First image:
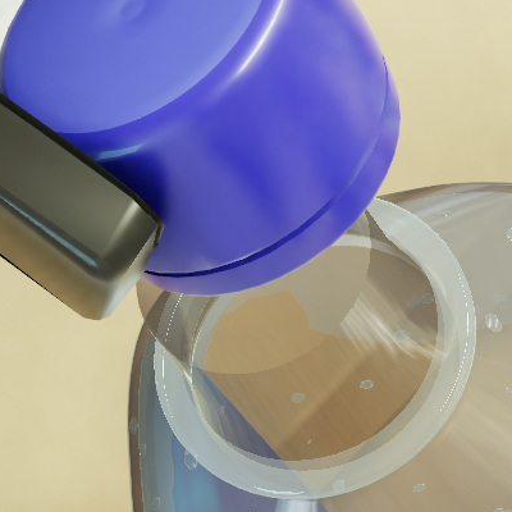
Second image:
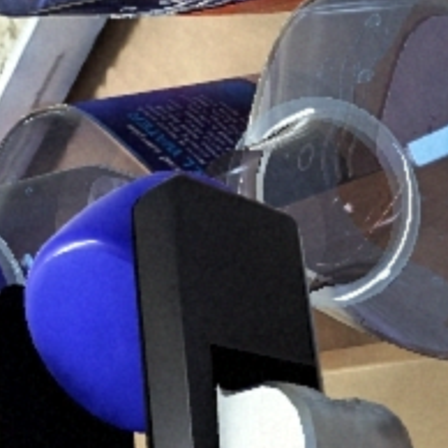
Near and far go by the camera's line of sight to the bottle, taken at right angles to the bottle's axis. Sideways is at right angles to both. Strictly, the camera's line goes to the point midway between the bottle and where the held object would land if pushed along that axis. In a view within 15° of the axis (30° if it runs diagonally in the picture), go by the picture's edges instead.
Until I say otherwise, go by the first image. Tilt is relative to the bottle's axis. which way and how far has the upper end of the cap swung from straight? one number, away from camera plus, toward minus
+11.8°
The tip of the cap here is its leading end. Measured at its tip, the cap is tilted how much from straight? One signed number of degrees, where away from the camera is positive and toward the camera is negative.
-11.8°
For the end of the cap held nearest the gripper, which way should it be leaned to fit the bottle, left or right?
right
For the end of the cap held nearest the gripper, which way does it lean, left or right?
left
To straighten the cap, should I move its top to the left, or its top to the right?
Top to the right
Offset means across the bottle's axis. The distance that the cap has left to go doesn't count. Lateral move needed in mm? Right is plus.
-5 mm
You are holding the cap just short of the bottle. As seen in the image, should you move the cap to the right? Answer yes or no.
No
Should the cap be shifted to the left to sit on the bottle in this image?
Yes
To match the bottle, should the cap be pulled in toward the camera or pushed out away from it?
Pulled in
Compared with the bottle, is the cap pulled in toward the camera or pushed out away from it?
Pushed out
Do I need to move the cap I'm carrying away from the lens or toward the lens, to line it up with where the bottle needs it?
I need to move it toward the lens.
